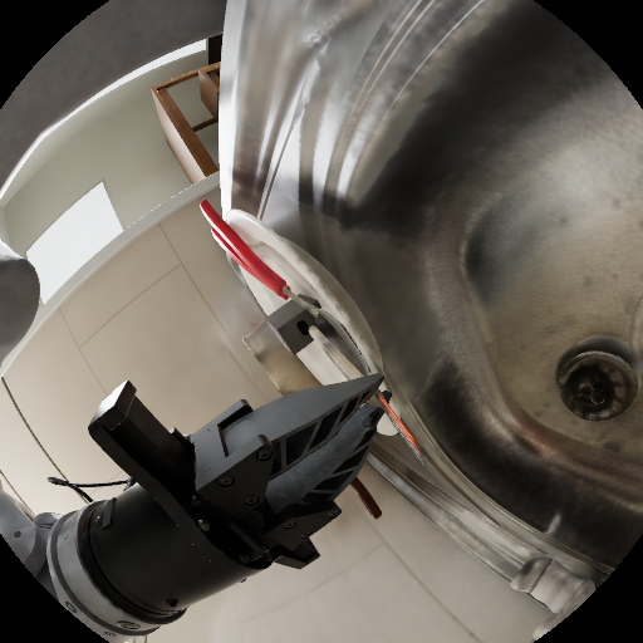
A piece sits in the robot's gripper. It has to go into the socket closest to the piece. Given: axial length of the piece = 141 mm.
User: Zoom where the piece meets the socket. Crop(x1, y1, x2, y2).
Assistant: crop(280, 270, 410, 400)
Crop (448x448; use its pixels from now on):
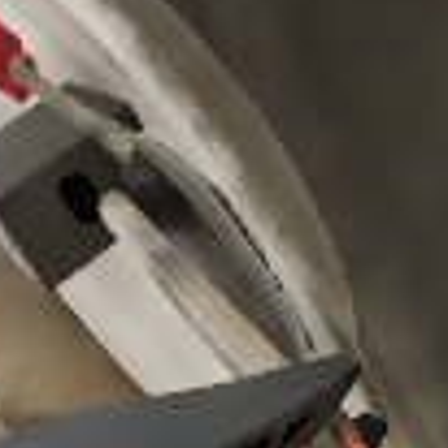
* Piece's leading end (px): (119, 214)
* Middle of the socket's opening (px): (82, 199)
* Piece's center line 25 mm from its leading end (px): (152, 252)
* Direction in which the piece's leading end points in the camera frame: [-0.29, -0.28, 0.91]
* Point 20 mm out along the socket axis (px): (116, 223)
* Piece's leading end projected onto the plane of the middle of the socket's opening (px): (86, 192)

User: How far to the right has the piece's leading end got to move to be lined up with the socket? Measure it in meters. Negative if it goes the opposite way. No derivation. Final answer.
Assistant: -0.0011

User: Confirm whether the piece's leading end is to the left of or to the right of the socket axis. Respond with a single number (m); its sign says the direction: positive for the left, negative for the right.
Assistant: -0.0011

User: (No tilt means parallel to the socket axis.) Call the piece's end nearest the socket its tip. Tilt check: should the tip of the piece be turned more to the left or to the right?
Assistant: left

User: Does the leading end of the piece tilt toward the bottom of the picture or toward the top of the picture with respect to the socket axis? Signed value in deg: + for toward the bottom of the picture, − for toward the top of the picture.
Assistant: -1
